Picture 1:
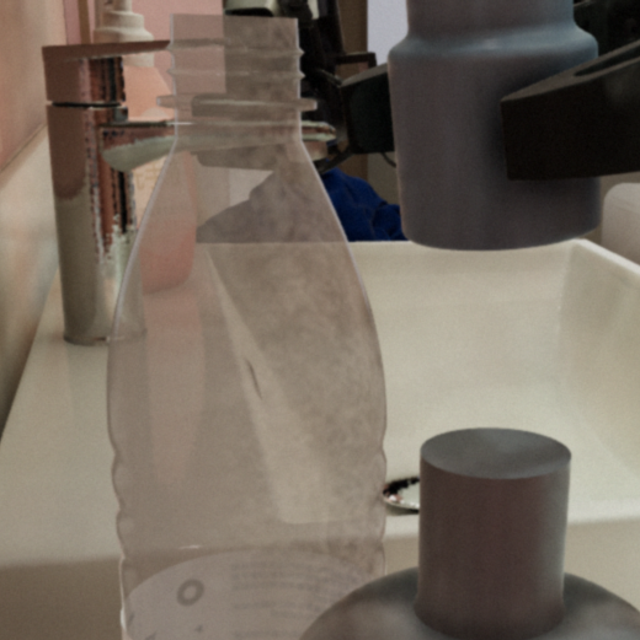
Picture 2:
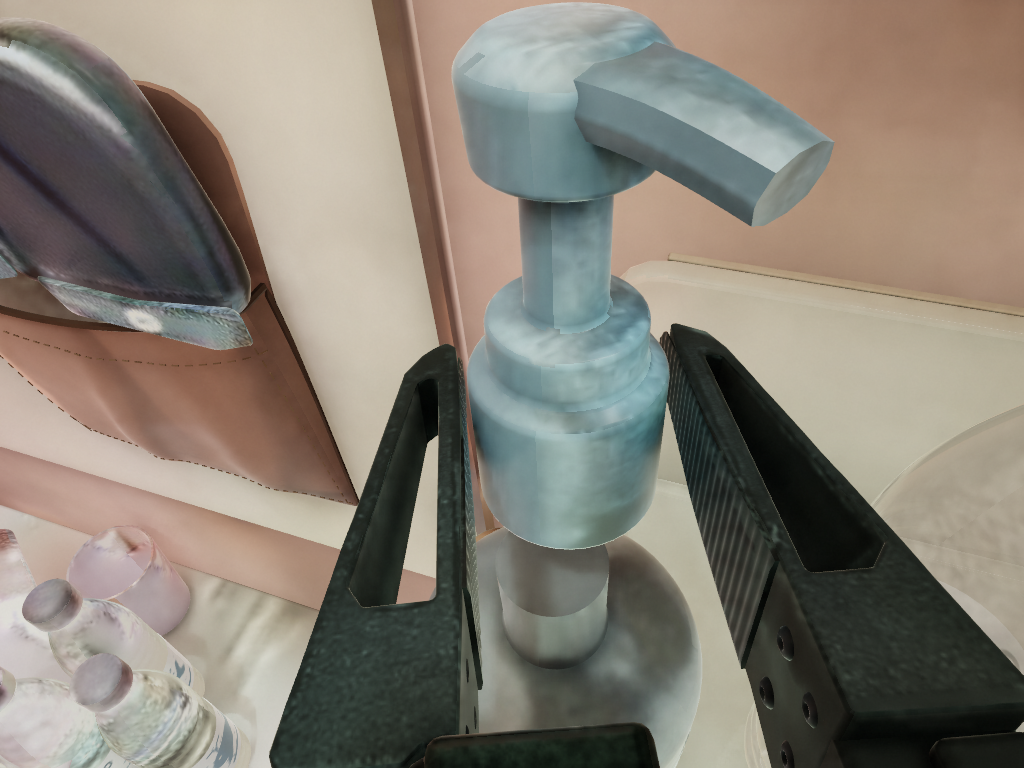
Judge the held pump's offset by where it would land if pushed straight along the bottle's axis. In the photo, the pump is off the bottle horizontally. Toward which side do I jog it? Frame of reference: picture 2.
The left side
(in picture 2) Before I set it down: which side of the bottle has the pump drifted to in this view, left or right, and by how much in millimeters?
Right, 3.4 millimeters
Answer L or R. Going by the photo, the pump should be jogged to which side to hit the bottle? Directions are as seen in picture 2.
L
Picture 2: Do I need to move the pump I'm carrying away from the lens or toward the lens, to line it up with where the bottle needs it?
I need to move it away from the lens.
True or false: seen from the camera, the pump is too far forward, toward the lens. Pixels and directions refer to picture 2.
True
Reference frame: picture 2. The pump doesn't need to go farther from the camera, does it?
Yes, it does.
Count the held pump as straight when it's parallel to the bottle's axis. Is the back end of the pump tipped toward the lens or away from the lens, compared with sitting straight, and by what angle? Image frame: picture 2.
Away from the lens, 6°
